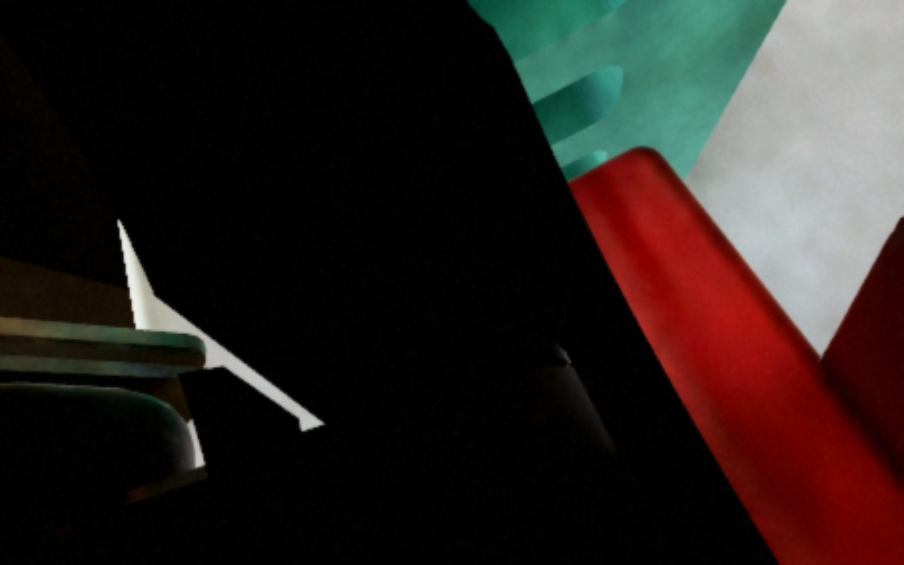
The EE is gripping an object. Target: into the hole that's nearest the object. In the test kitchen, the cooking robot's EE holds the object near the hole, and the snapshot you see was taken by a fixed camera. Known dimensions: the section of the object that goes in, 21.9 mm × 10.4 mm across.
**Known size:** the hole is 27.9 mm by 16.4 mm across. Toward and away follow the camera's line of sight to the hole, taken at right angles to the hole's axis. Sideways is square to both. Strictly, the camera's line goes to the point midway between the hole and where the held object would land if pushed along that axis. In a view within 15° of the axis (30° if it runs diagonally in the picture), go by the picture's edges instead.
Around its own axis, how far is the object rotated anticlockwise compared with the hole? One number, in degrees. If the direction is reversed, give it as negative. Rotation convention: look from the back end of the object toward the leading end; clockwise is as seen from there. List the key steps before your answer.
Across its leading end, its midline runs from (502, 226) to (647, 149)
Matched to the hole, that would run from (501, 224) to (646, 151)
So it's rolled about 2° anticlockwise
Answer: +2

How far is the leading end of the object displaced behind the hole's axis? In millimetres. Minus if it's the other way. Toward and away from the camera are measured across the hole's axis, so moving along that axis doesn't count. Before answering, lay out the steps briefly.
Leading end at (574, 188), hole at (532, 131)
Gap along the axis ≈ 10.7 mm
Pushed straight in, it lands at (533, 123)
Its miss has a component of 7.0 px toward the viewer
Scale that way ≈ 2.85 px/mm
Offset = 7.0 / 2.85 = 2.5 mm
Answer: -2.5

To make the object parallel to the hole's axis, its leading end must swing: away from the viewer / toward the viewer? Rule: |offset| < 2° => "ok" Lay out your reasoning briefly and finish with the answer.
If it were straight, the object would be seen about 74° from end-on
It's seen about 65° from end-on
Its back end leans 74 - 65 = 9° toward the viewer, so its leading end points away from the viewer
Answer: toward

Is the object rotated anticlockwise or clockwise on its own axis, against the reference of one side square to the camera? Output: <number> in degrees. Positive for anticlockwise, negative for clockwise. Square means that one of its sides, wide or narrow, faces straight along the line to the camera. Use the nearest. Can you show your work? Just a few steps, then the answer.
Across its leading end, its midline runs from (502, 226) to (647, 149)
Square to the camera, that would run from (505, 230) to (646, 143)
So it's rolled about 9° clockwise
Answer: -9

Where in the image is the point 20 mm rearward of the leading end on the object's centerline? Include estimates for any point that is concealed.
(667, 329)

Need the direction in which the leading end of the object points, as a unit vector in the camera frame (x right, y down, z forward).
[-0.36, -0.75, 0.56]

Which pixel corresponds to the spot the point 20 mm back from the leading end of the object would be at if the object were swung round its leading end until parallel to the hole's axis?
(665, 334)
